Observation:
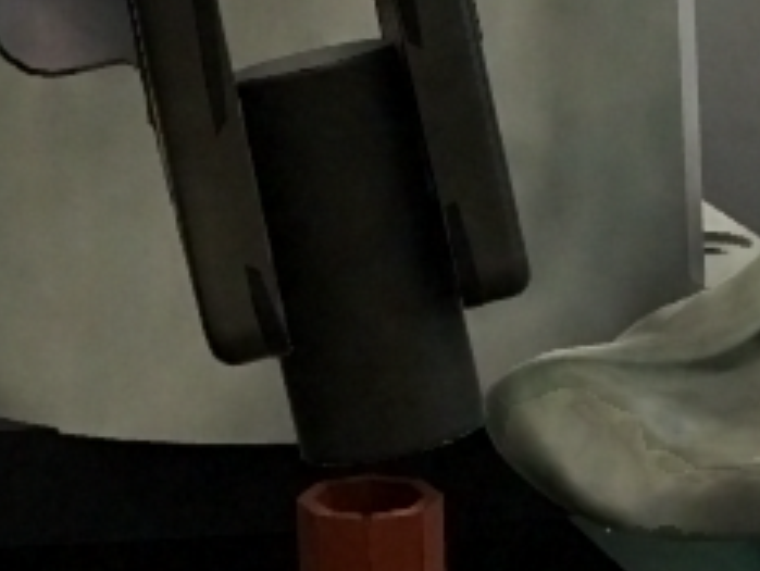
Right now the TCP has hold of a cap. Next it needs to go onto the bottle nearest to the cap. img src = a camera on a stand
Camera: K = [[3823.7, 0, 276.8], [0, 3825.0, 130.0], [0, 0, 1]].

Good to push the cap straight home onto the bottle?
No. Swing the cap's rear end 10.8° to the right and 5.8° toward the viewer, pivoting on its lower end. Move the cap 2 mm to the left and 5 mm toward the viewer. Then slide it straight on.
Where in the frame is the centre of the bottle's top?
(369, 496)
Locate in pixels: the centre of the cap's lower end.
(394, 438)
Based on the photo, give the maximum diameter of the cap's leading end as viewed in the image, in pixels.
190 px
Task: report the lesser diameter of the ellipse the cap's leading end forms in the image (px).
38 px
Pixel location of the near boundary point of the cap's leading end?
(393, 458)
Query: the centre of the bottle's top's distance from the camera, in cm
33.7 cm
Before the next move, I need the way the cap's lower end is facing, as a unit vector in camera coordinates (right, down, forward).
[0.22, 0.97, 0.11]
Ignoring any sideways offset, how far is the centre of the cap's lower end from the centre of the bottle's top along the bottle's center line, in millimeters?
4 mm
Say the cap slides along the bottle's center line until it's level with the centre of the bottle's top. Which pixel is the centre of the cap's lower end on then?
(396, 479)
